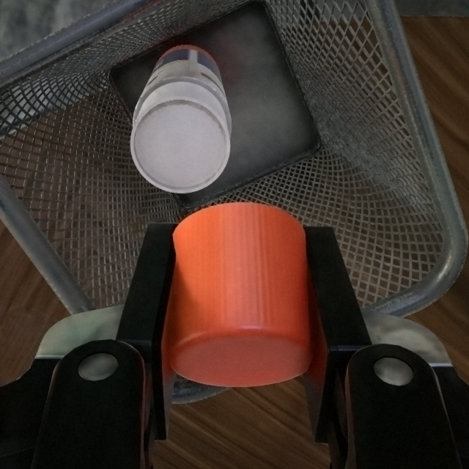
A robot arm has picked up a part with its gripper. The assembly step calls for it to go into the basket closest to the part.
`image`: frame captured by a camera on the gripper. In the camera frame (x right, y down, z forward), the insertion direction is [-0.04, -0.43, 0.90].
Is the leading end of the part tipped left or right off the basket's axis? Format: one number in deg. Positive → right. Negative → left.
+3
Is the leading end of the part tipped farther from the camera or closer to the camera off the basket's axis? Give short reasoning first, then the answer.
Leading end at (238, 242)
20 mm back along its center line: (242, 334)
If it were straight, that would be at (243, 295)
The difference has a component of 47.7 px farther from the camera
At about 4.8 px/mm, that's 47.7 / 4.8 = 9.9 mm
Its tail end leans asin(9.9 / 20) = 30° that way, so its leading end points closer to the camera
Answer: Closer
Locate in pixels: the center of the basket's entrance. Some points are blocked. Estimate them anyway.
(231, 203)
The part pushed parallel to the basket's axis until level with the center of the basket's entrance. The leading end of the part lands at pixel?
(234, 203)
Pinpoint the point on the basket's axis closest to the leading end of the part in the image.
(234, 241)
